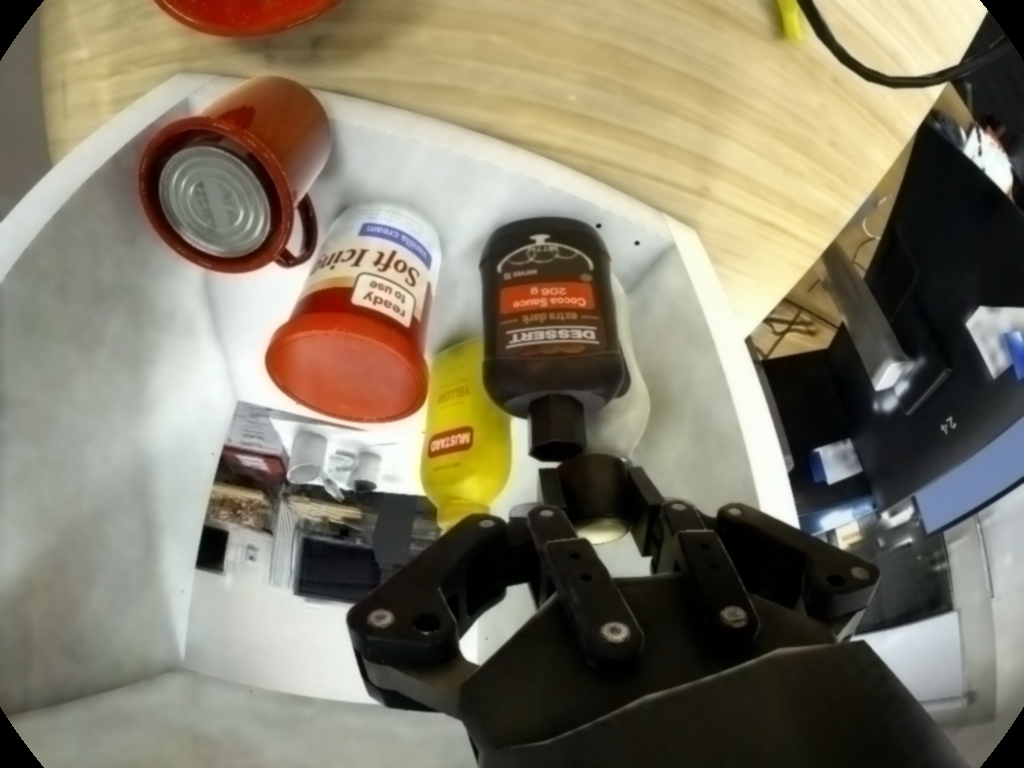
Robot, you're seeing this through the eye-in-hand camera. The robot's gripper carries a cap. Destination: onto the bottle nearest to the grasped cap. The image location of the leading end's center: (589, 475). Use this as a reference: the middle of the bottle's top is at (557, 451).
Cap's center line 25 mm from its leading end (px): (596, 529)
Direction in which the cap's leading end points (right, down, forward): [0.00, -0.70, 0.72]
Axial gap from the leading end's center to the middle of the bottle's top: 13.9 mm
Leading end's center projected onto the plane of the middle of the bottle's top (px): (587, 445)
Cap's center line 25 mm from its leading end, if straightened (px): (593, 533)

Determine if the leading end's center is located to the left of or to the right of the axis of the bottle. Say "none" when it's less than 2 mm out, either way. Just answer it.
Right

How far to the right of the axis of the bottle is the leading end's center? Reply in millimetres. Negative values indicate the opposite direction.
13.2

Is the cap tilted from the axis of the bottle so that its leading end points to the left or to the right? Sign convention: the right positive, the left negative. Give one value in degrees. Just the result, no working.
-2

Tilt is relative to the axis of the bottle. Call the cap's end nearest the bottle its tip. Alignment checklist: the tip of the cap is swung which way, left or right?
left

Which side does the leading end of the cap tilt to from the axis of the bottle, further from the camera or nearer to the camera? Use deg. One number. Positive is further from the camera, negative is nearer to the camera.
13

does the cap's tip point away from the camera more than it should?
yes

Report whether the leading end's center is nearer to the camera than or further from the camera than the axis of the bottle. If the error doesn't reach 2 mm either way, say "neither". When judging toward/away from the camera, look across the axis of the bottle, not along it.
Nearer

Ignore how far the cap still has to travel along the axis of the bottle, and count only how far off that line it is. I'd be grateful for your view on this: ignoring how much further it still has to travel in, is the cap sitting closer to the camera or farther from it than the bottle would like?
closer
